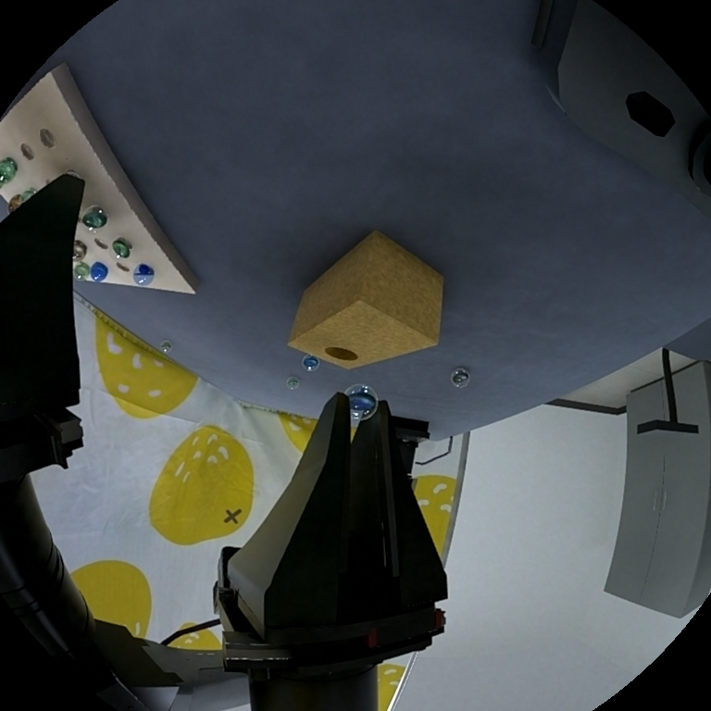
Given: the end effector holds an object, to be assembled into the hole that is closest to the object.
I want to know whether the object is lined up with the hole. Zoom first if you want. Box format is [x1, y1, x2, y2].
[310, 270, 480, 440]
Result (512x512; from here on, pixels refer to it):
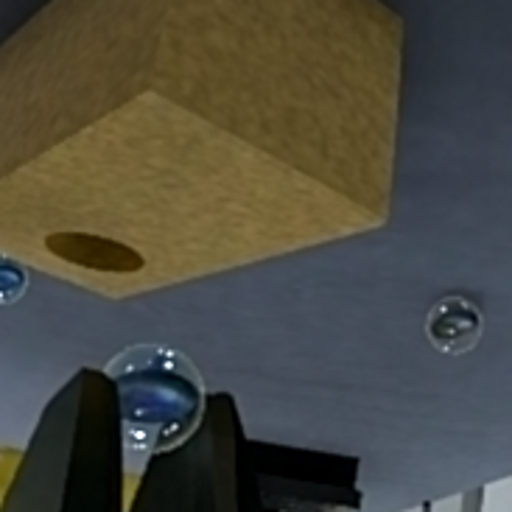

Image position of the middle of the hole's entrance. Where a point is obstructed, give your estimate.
(94, 253)

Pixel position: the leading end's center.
(150, 354)

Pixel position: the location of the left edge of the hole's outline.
(43, 242)

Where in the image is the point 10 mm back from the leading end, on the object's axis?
(150, 417)

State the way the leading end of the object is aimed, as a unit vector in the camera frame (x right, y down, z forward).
[0.00, -0.73, 0.68]

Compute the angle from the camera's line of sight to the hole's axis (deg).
71

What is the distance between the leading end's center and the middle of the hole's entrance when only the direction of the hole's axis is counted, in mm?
16

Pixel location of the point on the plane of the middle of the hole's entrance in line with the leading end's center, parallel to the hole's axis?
(172, 246)

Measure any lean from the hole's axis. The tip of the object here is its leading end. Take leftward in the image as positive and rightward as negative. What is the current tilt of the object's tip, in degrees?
8°

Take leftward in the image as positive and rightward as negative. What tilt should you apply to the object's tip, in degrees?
-8°

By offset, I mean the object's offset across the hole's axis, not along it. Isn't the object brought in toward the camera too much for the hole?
Yes

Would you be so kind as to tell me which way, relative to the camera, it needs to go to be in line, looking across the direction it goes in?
Away from the camera

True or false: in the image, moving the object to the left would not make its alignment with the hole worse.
True

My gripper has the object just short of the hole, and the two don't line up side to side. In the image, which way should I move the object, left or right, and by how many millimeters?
Left, 11 mm

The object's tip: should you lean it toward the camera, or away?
toward

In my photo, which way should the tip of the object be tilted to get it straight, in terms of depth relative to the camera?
Toward the camera
